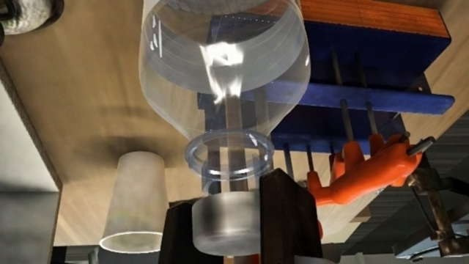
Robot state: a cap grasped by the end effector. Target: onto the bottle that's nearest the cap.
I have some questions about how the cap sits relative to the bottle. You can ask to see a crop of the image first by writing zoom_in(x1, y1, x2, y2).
zoom_in(160, 114, 310, 264)
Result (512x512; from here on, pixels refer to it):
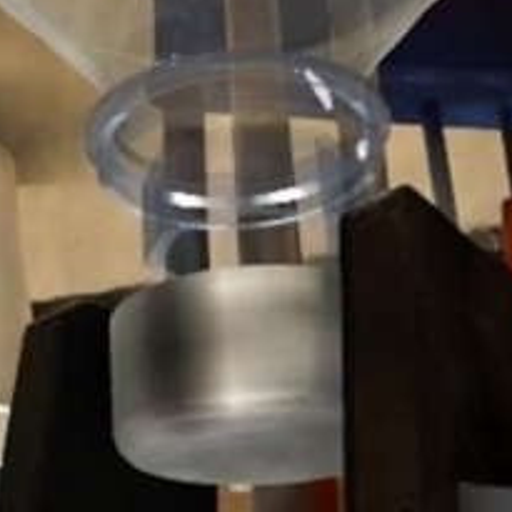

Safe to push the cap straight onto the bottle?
No. Shift the cap 4.0 mm away from the camera. Then guide it straight on.
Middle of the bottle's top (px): (259, 254)
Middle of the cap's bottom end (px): (258, 321)
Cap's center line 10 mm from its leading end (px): (265, 434)
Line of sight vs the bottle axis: 67°
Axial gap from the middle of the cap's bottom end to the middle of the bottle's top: 8.1 mm
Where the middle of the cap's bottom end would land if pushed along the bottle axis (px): (252, 238)
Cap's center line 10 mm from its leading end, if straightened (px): (266, 433)
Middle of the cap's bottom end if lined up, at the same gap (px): (265, 336)
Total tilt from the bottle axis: 1°
